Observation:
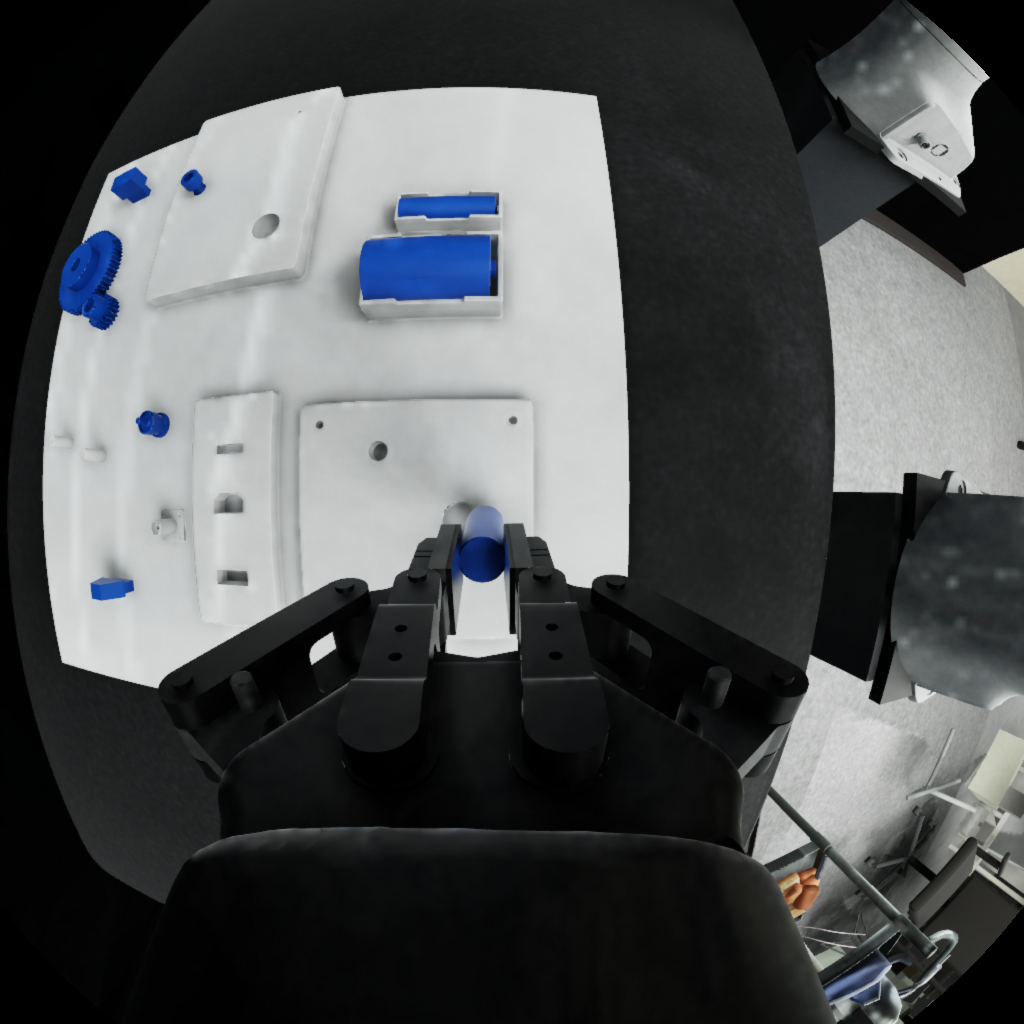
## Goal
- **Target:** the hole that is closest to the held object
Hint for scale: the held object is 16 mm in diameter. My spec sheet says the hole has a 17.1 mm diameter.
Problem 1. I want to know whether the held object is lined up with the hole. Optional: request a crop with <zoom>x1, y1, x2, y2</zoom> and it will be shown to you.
<zoom>420, 460, 560, 600</zoom>
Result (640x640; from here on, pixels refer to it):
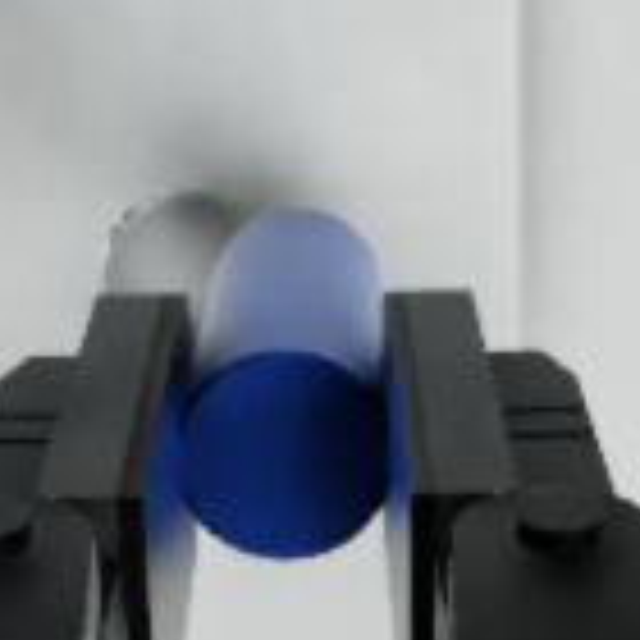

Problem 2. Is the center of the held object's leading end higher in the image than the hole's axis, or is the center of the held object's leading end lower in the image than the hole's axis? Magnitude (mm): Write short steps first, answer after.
Leading end at [298, 289], hole at [185, 280]
Gap along the axis ≈ 6.5 mm
Pushed straight in, it lands at [297, 285]
Its miss has a component of 5.2 px toward the bottom of the picture
Scale that way ≈ 10.2 px/mm
Offset = 5.2 / 10.2 = 0.5 mm
=> lower, 0.5 mm

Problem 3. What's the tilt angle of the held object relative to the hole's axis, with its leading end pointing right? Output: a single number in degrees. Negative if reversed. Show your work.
Leading end at [298, 289]
30 mm back along its center line: [290, 382]
If it were straight, that would be at [301, 314]
The difference has a component of 11.4 px left
At about 12.46 px/mm, that's 11.4 / 12.46 = 0.9 mm
Its rear end leans asin(0.9 / 30) = 2° that way, so its leading end points right
=> 2

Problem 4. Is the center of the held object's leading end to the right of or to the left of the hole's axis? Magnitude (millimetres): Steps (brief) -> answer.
Leading end at [298, 289], hole at [185, 280]
Gap along the axis ≈ 6.5 mm
Pushed straight in, it lands at [297, 285]
Its miss has a component of 112.2 px right
Scale that way ≈ 10.21 px/mm
Offset = 112.2 / 10.21 = 11.0 mm
=> right, 11.0 mm

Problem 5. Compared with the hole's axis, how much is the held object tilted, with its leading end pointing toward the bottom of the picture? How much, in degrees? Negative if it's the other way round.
-11

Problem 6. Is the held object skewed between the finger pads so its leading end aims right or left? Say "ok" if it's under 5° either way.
ok
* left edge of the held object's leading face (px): [213, 289]
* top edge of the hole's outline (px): [185, 191]
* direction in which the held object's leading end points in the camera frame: [-0.04, -0.22, 0.97]
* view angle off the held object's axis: 14°
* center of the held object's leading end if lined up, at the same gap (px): [182, 284]
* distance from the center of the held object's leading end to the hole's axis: 11.0 mm
